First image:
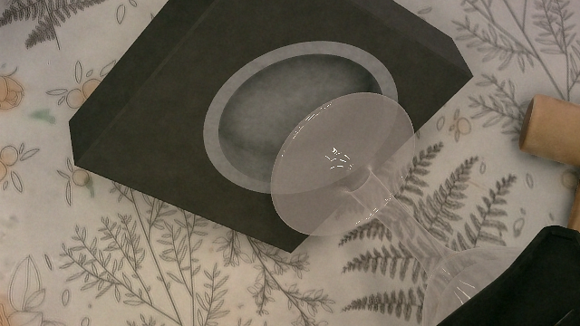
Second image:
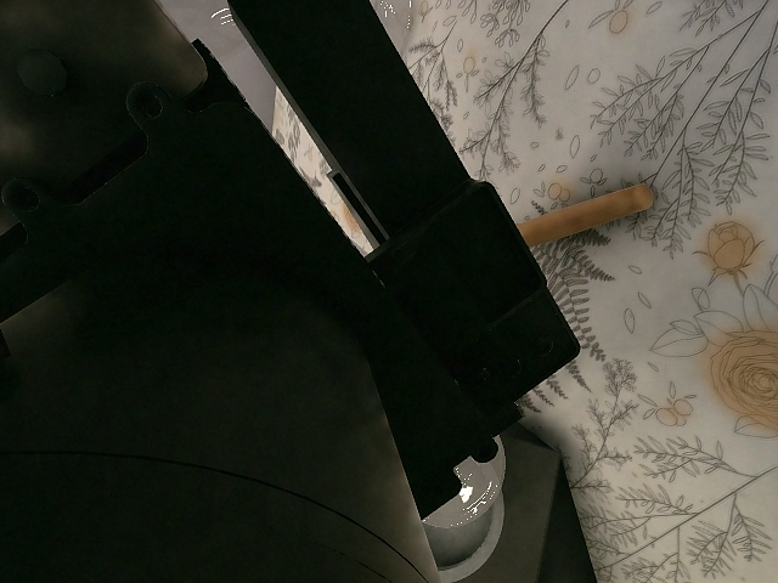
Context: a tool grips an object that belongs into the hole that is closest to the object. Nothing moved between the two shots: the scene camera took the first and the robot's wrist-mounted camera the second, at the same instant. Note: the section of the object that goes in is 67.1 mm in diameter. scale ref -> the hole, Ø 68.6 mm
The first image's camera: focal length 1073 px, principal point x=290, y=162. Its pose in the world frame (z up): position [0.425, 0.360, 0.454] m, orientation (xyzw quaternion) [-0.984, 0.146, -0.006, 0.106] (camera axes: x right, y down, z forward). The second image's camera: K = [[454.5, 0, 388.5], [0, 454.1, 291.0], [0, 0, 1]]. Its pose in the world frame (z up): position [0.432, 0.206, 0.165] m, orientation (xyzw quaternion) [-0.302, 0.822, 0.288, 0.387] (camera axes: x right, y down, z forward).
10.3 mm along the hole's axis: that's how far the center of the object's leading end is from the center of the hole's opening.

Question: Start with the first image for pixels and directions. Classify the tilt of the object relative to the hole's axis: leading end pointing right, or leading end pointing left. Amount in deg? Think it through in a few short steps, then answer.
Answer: Leading end at x=342, y=164
50 mm back along its center line: x=408, y=230
If it were straight, that would be at x=378, y=254
The difference has a component of 36.3 px right
At about 2.66 px/mm, that's 36.3 / 2.66 = 13.6 mm
Its back end leans asin(13.6 / 50) = 16° that way, so its leading end points left
Answer: Left, 16°
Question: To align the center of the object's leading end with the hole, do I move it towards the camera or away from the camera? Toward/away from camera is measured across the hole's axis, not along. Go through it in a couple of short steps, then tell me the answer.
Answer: Leading end at x=342, y=164, hole at x=302, y=122
Gap along the axis ≈ 10.3 mm
Pushed straight in, it lands at x=336, y=147
Its miss has a component of 36.2 px away from the camera
Scale that way ≈ 1.73 px/mm
Offset = 36.2 / 1.73 = 20.9 mm
Answer: Towards
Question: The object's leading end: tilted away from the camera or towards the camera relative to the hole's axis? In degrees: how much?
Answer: Away, 5°
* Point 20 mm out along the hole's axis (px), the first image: x=314, y=155
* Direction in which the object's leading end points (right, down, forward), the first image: [-0.45, -0.49, 0.74]
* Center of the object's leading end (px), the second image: x=446, y=462
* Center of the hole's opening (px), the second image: x=431, y=501
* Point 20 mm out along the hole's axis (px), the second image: x=427, y=501
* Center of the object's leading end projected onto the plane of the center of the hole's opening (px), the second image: x=448, y=463
